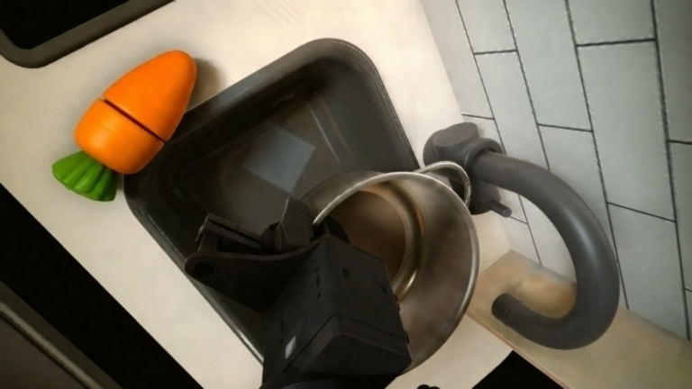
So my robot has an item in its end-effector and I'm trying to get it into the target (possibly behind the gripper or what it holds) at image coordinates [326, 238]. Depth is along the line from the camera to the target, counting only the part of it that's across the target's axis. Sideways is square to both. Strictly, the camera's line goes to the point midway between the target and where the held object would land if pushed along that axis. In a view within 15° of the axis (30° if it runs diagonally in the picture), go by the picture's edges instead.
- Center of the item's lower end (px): x=352, y=251
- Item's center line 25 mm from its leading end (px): x=370, y=264
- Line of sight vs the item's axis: 33 degrees
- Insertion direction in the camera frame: [-0.40, -0.25, 0.88]
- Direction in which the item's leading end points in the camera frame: [-0.42, -0.20, 0.89]
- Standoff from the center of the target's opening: 27.1 mm
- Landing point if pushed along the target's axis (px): x=336, y=237

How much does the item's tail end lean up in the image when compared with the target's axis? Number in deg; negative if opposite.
3

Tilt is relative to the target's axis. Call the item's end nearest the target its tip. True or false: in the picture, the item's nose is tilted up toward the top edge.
False

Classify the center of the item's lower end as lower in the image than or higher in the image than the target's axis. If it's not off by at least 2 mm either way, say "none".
Higher

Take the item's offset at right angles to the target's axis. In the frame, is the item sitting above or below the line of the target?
Above

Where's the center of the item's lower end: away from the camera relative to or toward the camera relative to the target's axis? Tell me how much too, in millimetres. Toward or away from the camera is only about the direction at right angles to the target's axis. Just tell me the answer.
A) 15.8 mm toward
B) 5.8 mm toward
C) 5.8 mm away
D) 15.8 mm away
C

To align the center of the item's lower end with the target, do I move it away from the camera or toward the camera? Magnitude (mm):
5.8 mm toward
